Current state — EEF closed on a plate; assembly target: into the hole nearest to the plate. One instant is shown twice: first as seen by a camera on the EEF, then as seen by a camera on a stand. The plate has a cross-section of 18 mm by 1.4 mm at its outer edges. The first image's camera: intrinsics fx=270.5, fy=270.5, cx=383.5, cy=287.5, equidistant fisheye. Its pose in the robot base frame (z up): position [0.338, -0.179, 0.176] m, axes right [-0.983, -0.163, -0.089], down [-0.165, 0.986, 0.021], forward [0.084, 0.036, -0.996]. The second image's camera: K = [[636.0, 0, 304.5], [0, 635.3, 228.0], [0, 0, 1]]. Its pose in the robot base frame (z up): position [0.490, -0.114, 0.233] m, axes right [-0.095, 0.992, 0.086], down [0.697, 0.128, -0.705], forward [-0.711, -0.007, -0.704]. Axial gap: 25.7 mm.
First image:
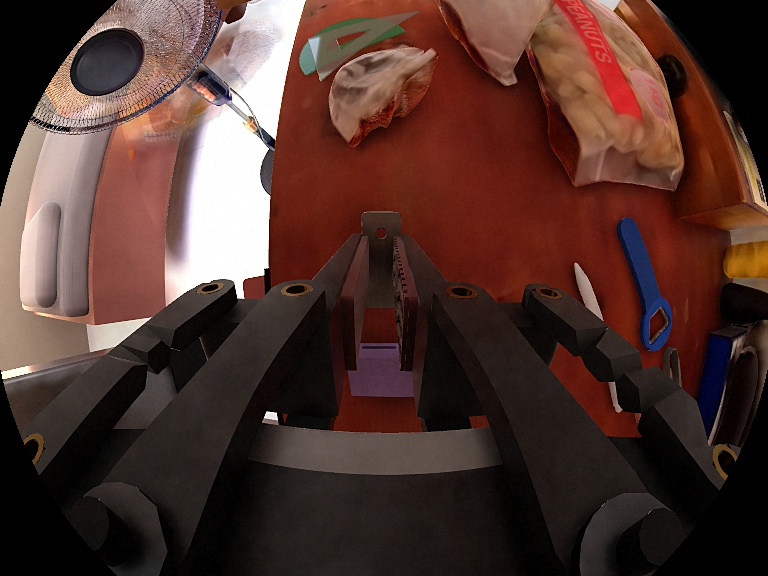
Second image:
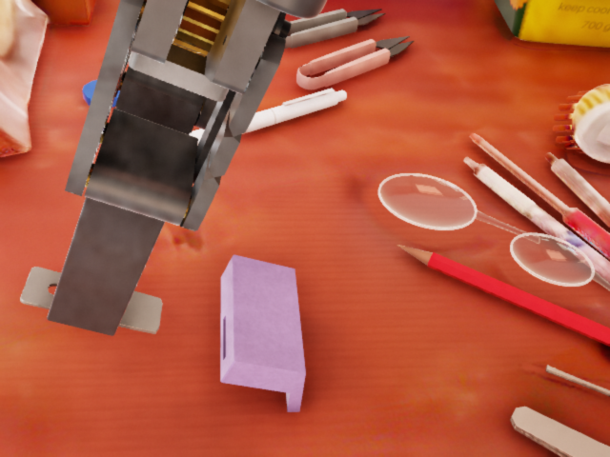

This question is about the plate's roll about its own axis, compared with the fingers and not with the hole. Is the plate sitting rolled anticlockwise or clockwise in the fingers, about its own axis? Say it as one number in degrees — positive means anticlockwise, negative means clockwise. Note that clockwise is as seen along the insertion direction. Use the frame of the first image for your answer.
1.7
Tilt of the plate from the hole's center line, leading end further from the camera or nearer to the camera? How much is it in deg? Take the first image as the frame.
1.0° further
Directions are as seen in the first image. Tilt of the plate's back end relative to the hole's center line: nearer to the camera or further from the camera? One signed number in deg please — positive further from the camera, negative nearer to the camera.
-1.0
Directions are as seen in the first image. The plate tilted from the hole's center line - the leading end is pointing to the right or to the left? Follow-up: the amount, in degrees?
3.4° left
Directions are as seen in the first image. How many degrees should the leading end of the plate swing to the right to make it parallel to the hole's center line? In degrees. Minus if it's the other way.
3.4
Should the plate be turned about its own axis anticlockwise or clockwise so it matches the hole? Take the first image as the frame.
Clockwise
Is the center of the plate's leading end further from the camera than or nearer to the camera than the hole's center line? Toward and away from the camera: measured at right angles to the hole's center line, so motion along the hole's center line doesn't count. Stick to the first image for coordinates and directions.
Nearer
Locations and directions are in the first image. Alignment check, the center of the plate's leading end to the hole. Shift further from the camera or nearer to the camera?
Further
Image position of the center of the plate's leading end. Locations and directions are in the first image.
(380, 307)
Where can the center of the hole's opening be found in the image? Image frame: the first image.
(379, 347)
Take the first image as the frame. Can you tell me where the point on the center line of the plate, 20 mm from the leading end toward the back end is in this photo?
(380, 270)
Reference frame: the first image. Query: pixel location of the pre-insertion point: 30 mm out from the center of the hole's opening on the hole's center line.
(375, 298)
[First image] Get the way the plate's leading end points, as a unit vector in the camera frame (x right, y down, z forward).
[-0.01, 0.93, 0.37]
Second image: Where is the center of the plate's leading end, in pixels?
(160, 316)
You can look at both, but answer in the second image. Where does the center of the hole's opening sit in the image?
(224, 337)
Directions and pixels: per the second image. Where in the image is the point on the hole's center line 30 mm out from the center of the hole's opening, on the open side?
(147, 323)
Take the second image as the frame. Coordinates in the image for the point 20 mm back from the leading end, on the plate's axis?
(106, 303)
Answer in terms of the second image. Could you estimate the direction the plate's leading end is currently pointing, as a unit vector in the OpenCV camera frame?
[0.91, 0.28, 0.32]
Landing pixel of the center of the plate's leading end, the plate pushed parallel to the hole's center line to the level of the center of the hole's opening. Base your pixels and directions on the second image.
(226, 328)
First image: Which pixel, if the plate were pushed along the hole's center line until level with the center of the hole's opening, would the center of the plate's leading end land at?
(383, 349)
